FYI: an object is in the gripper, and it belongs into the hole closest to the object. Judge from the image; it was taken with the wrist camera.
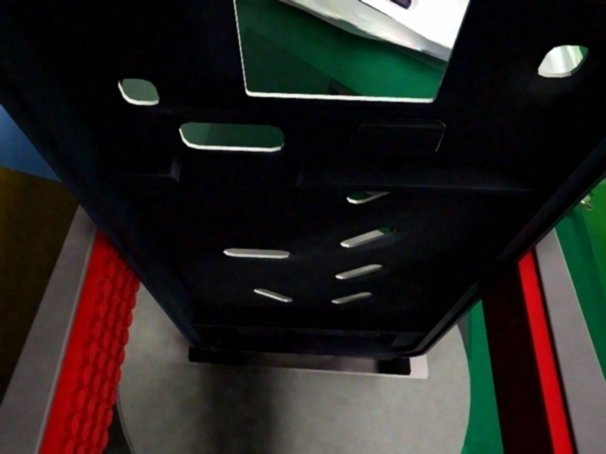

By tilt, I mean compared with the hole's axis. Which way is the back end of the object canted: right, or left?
It's canted left.

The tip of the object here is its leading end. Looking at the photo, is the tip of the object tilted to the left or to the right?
To the right.

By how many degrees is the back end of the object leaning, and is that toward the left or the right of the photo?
11.5°, toward the left.

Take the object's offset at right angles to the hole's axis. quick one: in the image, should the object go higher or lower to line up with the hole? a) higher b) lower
b

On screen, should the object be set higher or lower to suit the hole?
lower

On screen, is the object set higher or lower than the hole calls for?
higher

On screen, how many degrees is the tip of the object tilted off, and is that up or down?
4.8°, up

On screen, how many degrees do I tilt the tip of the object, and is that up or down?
4.8°, down
